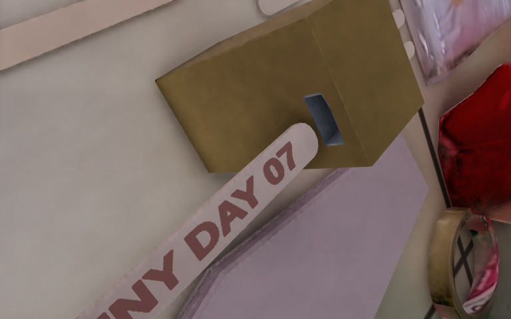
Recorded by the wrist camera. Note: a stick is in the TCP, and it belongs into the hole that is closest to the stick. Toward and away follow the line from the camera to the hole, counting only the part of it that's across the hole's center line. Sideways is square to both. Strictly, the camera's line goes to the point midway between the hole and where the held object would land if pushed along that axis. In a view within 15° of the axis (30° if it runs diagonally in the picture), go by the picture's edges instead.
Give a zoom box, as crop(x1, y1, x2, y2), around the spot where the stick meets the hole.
crop(220, 70, 380, 230)
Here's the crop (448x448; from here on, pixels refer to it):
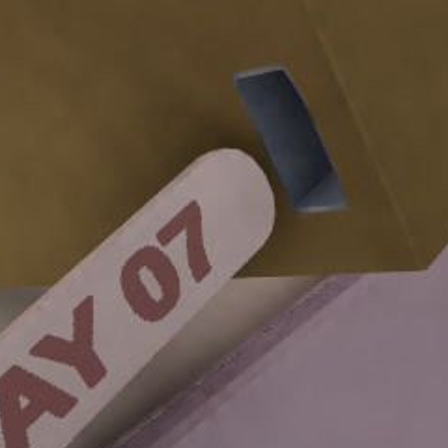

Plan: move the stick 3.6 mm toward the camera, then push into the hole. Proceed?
No. Twist the stick 6 deg clockwise, as seen from its tail end. Then make that move, and slide it straight in.

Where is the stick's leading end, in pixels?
(257, 175)

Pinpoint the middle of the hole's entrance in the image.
(291, 141)

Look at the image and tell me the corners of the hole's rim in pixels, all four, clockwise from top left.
(234, 79), (288, 67), (349, 203), (294, 208)

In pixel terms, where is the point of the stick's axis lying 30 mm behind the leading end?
(50, 373)

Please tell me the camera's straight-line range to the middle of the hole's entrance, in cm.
10.9 cm

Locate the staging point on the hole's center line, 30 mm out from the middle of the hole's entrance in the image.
(85, 336)

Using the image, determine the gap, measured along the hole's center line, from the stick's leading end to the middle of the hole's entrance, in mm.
2.6 mm

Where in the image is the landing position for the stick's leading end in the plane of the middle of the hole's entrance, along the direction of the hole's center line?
(272, 161)

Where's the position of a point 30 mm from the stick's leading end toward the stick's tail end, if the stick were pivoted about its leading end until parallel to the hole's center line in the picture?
(49, 373)
